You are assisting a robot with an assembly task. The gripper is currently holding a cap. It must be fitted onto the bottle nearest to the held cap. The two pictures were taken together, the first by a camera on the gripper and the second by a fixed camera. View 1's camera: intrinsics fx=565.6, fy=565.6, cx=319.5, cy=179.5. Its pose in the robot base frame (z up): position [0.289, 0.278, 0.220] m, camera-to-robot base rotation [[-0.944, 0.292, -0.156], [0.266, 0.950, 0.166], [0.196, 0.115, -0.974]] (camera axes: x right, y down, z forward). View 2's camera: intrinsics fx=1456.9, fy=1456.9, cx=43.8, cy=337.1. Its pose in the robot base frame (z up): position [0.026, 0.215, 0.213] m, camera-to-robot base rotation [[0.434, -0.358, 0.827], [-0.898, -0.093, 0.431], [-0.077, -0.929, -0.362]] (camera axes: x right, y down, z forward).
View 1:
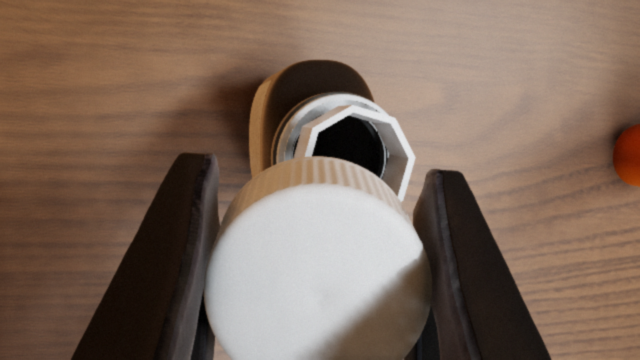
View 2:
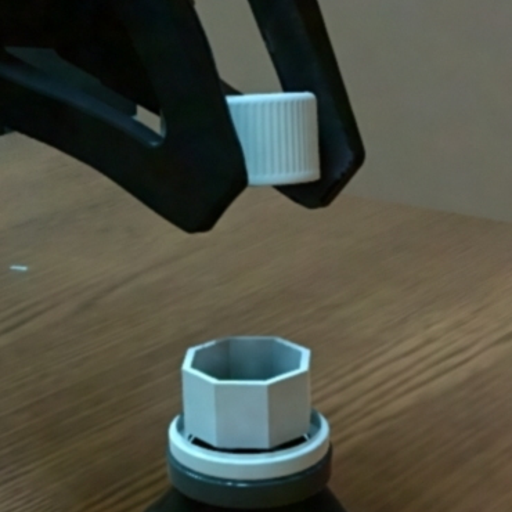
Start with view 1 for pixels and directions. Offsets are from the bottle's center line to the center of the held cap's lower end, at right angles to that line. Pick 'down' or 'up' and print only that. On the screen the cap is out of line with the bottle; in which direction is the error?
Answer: down

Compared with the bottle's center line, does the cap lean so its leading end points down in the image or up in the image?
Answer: up

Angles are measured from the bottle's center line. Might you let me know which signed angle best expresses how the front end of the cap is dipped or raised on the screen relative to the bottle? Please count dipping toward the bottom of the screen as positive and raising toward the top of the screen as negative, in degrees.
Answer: -7°

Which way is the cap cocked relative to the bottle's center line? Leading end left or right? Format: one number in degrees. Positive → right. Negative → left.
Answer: 10

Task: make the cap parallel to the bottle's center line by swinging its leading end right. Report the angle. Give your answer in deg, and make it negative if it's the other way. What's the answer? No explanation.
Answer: -10
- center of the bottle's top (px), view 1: (358, 165)
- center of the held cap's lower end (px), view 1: (316, 251)
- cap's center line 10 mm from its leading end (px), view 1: (317, 278)
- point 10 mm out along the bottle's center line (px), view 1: (373, 169)
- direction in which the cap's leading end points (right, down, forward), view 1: [-0.03, -0.23, 0.97]
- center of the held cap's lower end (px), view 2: (239, 182)
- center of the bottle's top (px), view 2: (246, 359)
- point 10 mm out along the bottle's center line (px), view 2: (244, 308)
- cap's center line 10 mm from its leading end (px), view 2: (238, 128)
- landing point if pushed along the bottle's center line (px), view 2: (244, 324)
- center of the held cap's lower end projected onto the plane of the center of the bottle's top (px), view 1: (288, 217)
